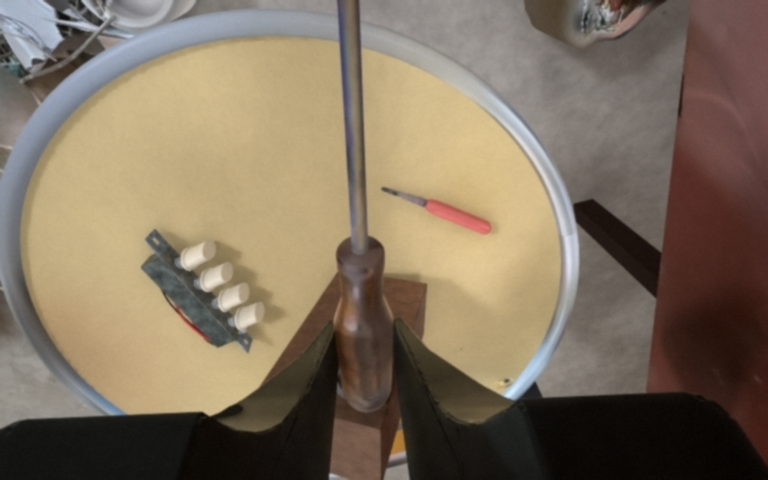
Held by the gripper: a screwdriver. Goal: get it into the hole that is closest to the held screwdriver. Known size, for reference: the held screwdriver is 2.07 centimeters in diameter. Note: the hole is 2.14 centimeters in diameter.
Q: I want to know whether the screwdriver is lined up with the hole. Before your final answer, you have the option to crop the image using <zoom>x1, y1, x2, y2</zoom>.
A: <zoom>190, 160, 510, 480</zoom>
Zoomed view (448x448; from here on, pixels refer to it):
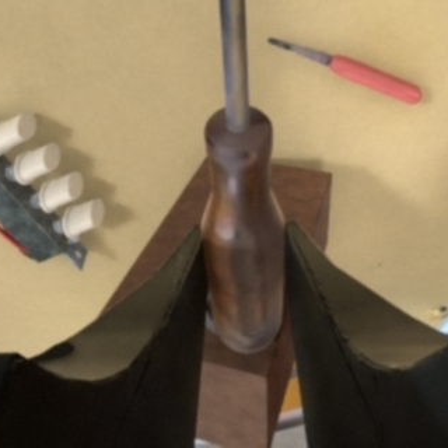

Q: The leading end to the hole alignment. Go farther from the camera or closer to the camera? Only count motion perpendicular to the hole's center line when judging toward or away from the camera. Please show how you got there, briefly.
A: Leading end at (247, 326), hole at (239, 304)
Gap along the axis ≈ 4.9 mm
Pushed straight in, it lands at (248, 336)
Its miss has a component of 32.4 px closer to the camera
Scale that way ≈ 2.57 px/mm
Offset = 32.4 / 2.57 = 12.6 mm
Answer: Farther

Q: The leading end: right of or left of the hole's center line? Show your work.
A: Leading end at (247, 326), hole at (239, 304)
Gap along the axis ≈ 4.9 mm
Pushed straight in, it lands at (248, 336)
Its miss has a component of 7.5 px right
Scale that way ≈ 3.11 px/mm
Offset = 7.5 / 3.11 = 2.4 mm
Answer: Right

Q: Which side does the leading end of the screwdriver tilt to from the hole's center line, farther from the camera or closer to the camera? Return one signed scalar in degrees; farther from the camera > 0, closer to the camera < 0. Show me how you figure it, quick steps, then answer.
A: Leading end at (247, 326)
50 mm back along its center line: (243, 227)
If it were straight, that would be at (243, 198)
The difference has a component of 25.3 px closer to the camera
At about 2.58 px/mm, that's 25.3 / 2.58 = 9.8 mm
Its back end leans asin(9.8 / 50) = 11° that way, so its leading end points farther from the camera
Answer: 11
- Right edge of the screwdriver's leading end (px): (277, 324)
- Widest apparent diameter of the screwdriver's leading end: 59 px
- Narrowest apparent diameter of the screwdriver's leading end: 56 px
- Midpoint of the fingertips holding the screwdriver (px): (243, 218)
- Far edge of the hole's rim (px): (238, 280)
